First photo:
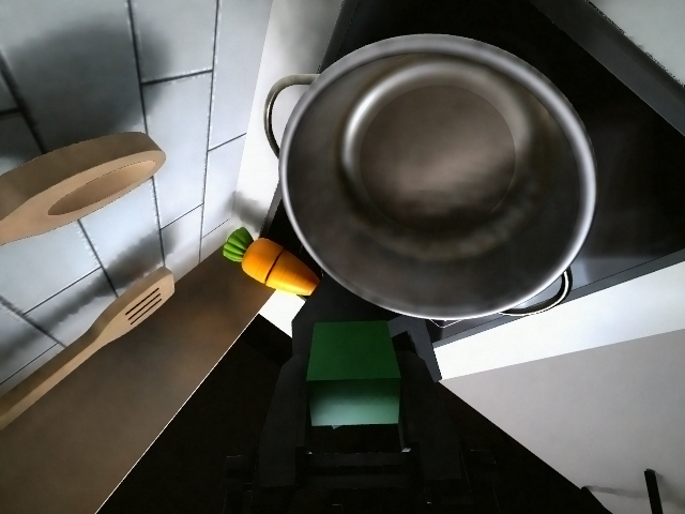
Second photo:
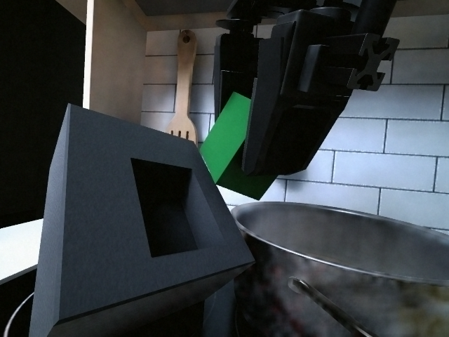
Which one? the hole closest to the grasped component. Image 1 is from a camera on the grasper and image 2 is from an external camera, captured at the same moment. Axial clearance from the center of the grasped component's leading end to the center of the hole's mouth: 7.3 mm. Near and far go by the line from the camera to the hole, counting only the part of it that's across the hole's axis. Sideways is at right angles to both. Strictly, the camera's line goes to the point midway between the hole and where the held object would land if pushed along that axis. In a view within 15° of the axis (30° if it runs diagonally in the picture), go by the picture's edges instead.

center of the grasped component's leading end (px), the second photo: (226, 172)
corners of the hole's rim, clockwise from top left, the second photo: (130, 157), (192, 168), (226, 244), (151, 257)
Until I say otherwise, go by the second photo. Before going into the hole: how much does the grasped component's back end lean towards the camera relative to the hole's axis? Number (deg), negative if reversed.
-9
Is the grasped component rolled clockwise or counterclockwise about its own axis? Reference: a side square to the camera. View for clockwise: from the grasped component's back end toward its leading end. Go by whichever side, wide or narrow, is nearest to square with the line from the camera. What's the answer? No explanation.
counterclockwise
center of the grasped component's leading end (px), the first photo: (351, 341)
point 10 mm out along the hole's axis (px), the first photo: (392, 373)
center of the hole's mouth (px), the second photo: (177, 200)
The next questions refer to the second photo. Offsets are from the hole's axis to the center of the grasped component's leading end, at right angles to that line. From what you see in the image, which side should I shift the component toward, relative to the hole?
The left
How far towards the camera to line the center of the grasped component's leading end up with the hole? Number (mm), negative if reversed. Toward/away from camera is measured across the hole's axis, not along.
32.8
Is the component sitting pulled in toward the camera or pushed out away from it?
Pushed out away from the camera, 32.8 mm.
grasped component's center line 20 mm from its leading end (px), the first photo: (352, 370)
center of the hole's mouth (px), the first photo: (386, 361)
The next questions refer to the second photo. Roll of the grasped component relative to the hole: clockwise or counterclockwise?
clockwise
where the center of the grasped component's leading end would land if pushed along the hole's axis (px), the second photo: (218, 181)
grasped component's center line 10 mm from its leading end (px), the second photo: (236, 157)
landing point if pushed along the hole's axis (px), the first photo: (348, 333)
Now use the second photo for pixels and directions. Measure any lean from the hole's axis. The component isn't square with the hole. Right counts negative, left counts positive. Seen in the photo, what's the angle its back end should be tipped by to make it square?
-7°
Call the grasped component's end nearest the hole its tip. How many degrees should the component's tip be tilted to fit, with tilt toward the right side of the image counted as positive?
-7°
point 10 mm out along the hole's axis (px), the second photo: (190, 184)
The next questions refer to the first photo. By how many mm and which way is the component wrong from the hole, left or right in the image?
14.3 mm left
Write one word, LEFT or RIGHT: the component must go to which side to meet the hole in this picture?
RIGHT
